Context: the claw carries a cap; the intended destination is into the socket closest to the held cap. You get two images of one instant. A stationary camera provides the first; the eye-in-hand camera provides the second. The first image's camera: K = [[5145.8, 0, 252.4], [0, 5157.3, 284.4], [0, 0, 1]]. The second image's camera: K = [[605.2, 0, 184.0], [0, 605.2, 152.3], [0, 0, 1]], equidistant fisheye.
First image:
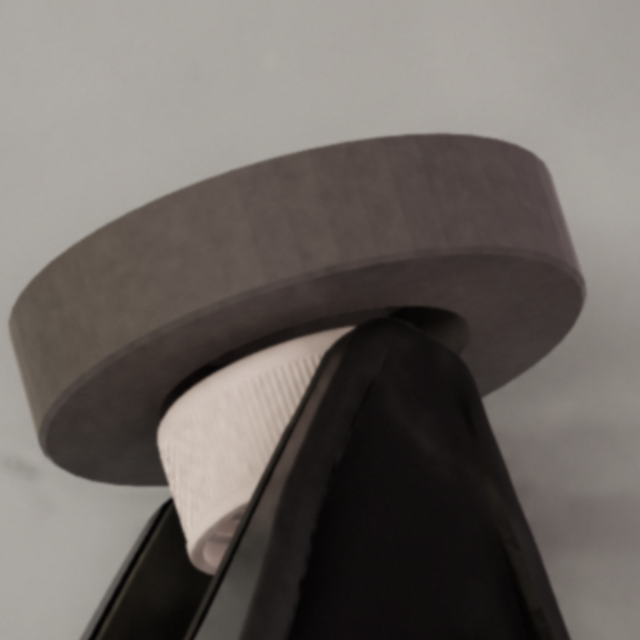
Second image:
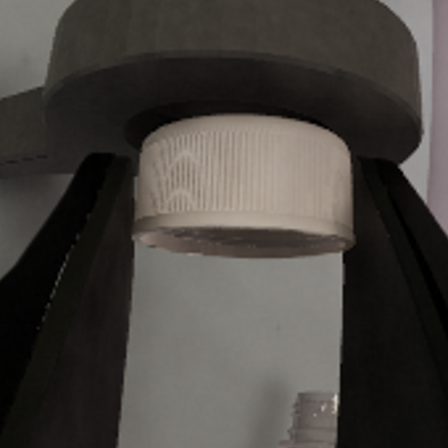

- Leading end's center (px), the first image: (293, 384)
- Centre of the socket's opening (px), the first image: (315, 374)
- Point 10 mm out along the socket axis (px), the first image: (342, 466)
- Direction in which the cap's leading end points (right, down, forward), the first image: [-0.30, -0.89, 0.34]
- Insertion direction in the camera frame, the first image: [-0.26, -0.90, 0.34]
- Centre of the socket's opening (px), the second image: (230, 143)
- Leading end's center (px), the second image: (245, 146)
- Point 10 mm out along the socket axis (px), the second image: (225, 209)
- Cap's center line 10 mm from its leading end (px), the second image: (243, 216)
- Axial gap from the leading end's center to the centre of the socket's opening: 1.9 mm
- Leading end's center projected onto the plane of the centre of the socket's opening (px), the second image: (246, 134)
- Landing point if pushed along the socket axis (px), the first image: (288, 367)

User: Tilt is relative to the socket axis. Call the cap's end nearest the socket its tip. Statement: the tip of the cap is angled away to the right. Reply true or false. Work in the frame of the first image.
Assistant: false

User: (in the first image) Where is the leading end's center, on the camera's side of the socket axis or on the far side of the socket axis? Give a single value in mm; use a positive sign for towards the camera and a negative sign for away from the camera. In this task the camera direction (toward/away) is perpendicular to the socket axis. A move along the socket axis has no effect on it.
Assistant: 4.5
